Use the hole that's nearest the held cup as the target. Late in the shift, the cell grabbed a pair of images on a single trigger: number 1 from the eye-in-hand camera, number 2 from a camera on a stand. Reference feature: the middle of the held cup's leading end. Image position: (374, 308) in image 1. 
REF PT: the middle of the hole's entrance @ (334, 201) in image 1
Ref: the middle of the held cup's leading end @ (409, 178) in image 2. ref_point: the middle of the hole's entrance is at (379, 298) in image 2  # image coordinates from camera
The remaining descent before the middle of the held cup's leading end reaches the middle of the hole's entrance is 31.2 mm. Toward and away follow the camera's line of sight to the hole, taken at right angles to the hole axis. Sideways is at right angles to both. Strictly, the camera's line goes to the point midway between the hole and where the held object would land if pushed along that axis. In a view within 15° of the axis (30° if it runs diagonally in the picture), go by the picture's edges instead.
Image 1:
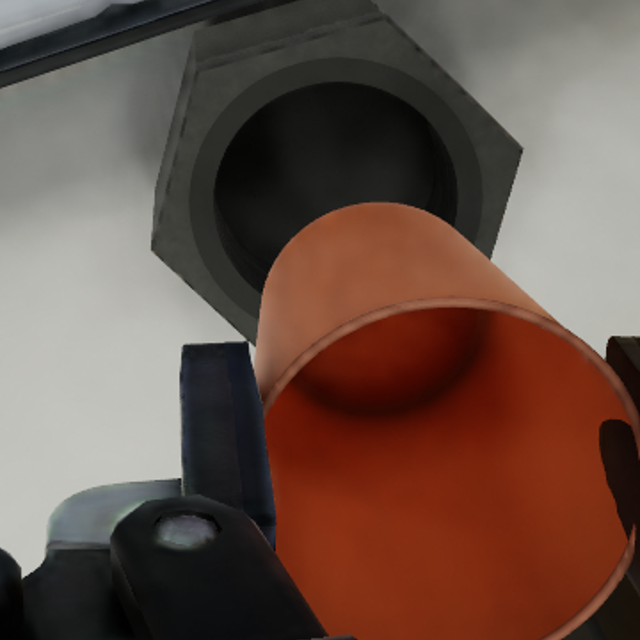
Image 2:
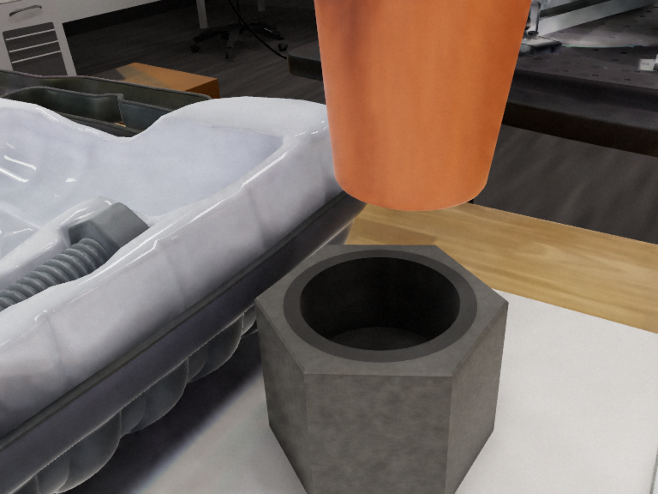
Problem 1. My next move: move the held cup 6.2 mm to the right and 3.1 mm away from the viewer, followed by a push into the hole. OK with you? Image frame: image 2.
No. That move goes the wrong way. Swing the held cup's back end 2 degrees to the left, pivoting on its leading end. Shift the held cup 6.2 mm to the left and 3.1 mm away from the viewer. Then push it straight in.
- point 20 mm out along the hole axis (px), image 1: (348, 237)
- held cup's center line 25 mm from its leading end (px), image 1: (404, 384)
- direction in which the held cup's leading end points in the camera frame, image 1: [0.04, -0.22, 0.97]
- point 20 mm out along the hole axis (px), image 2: (378, 221)
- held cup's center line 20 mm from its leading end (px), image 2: (415, 78)
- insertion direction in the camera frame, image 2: [0.04, 0.86, 0.50]
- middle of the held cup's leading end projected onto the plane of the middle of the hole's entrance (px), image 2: (406, 307)
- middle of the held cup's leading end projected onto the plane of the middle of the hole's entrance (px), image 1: (349, 243)
